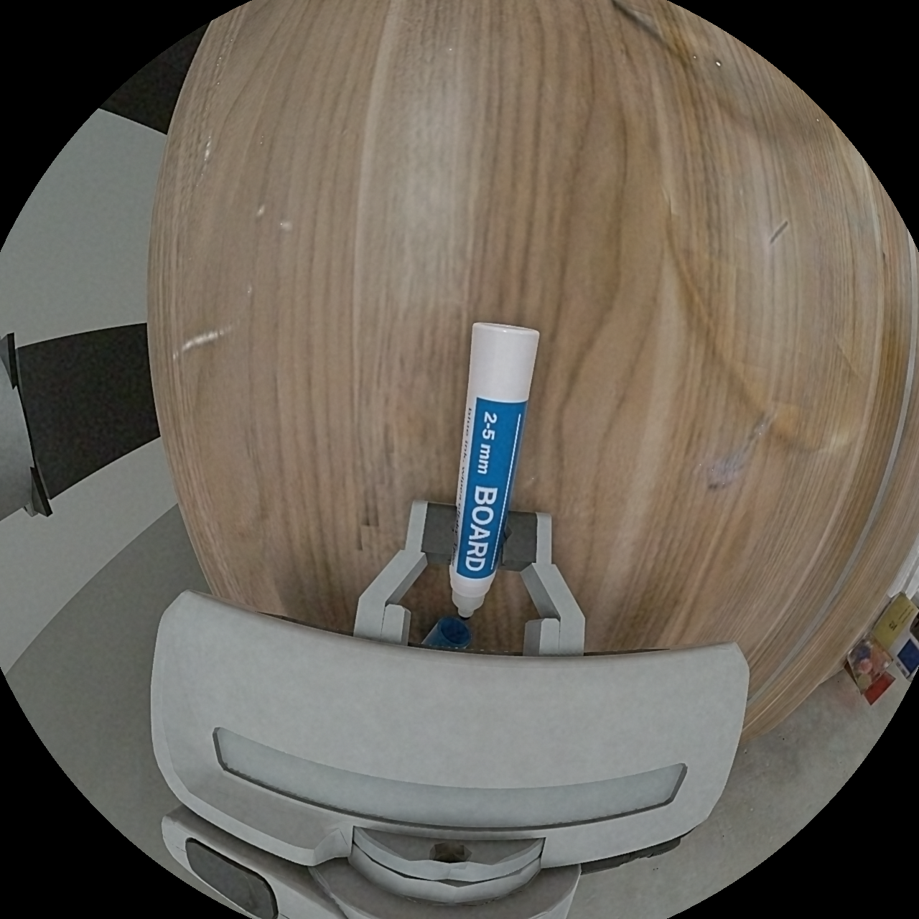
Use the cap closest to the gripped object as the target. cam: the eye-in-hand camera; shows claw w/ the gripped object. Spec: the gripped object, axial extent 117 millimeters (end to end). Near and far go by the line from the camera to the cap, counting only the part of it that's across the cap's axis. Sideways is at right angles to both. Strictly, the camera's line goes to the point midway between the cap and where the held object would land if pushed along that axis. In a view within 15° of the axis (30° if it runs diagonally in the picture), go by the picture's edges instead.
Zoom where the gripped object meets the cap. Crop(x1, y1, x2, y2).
crop(380, 560, 520, 700)
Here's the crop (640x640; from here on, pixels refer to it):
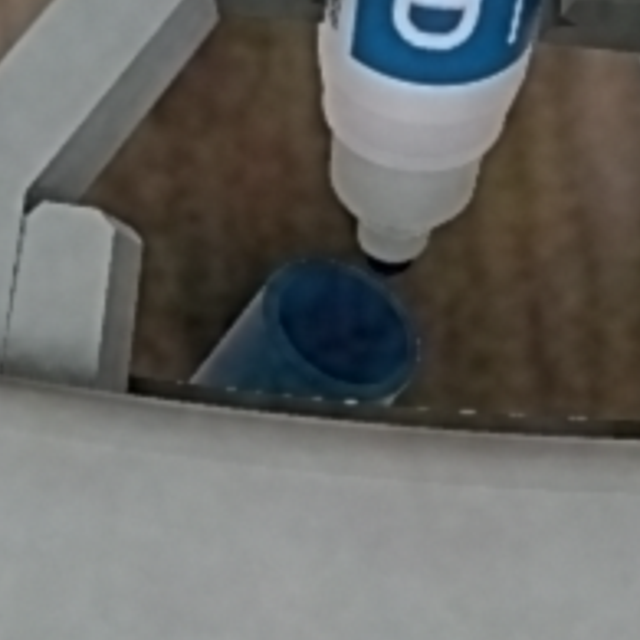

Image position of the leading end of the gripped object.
[385, 275]

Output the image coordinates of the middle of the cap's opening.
[343, 325]

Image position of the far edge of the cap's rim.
[374, 288]

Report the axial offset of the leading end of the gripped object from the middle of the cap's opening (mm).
10.6 mm

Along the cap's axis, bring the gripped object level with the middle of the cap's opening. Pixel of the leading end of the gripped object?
[335, 335]

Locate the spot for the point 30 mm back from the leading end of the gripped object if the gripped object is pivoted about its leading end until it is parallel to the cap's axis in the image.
[550, 70]

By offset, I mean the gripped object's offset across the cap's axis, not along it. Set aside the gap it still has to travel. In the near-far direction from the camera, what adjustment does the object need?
Move it farther from the camera.

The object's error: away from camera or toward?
Toward the camera.

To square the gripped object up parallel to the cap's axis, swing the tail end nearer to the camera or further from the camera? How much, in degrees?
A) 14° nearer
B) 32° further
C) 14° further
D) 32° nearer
C

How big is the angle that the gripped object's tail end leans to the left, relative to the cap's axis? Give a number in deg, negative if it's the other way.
18

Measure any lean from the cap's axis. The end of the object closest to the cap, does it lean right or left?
It leans right.
